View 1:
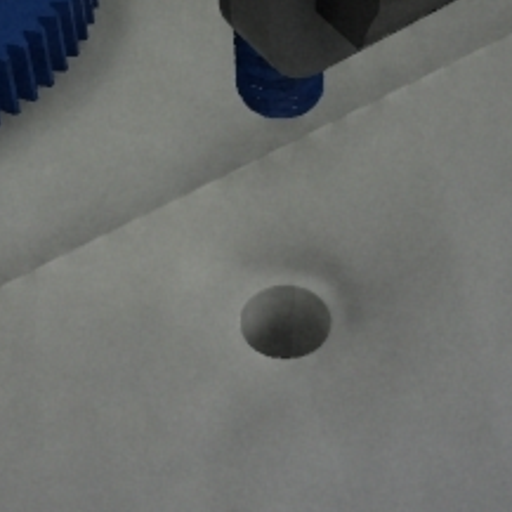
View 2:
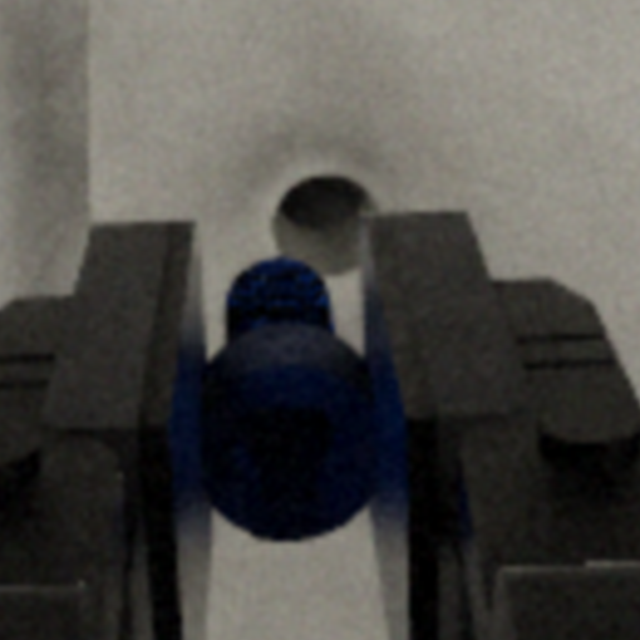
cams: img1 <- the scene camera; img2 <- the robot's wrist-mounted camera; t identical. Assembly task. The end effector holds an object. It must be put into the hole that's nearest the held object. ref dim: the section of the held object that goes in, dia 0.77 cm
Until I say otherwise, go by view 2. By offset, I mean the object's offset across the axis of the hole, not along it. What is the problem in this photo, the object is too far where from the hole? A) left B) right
A

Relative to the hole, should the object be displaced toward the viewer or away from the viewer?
Away from the viewer

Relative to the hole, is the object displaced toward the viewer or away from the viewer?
Toward the viewer
